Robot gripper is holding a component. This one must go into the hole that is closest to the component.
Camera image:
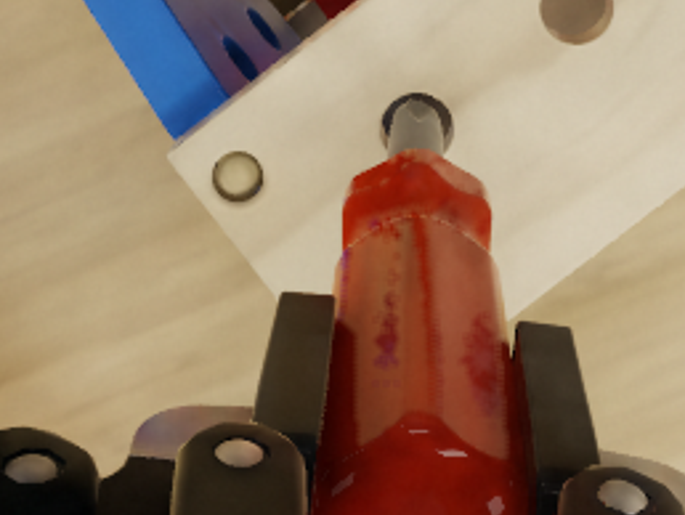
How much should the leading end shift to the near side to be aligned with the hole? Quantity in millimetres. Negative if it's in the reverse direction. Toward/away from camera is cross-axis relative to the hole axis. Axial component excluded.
-4.8
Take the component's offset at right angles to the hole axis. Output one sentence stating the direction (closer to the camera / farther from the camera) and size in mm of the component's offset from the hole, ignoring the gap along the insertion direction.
The component is 4.8 mm closer to the camera.
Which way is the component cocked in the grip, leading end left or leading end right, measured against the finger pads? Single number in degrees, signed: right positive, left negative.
-1
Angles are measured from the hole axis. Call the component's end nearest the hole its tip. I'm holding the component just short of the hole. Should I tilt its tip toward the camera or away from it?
Away from the camera.
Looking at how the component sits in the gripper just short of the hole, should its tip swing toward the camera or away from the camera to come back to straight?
Its tip should swing 5° away from the camera.
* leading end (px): [415, 108]
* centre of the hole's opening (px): [417, 129]
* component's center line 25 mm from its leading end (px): [415, 156]
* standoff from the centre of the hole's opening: 2.4 mm
